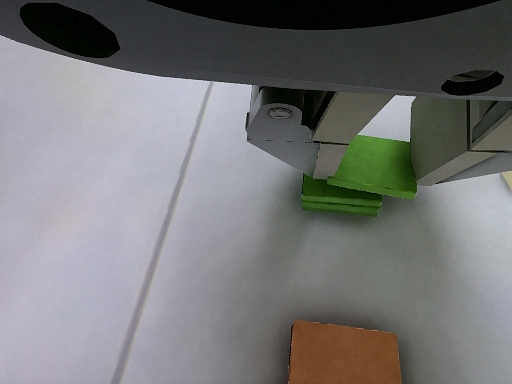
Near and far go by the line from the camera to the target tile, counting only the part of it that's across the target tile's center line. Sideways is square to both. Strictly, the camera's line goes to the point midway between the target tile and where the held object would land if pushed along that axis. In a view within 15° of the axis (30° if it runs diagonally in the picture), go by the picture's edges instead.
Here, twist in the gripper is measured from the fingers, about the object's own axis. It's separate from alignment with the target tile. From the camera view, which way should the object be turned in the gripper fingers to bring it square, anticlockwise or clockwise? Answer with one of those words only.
anticlockwise
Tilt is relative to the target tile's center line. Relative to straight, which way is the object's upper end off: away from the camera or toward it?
Its upper end is off away from the camera.
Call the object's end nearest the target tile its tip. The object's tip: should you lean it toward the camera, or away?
away
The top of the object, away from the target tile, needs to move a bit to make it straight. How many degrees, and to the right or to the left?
2° to the right
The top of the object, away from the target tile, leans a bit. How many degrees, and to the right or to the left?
2° to the left
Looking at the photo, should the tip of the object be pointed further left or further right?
It should be pointed further left.
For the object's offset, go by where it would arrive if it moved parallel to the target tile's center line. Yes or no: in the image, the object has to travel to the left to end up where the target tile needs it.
Yes
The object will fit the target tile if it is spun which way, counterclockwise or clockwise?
counterclockwise
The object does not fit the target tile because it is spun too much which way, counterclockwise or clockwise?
clockwise
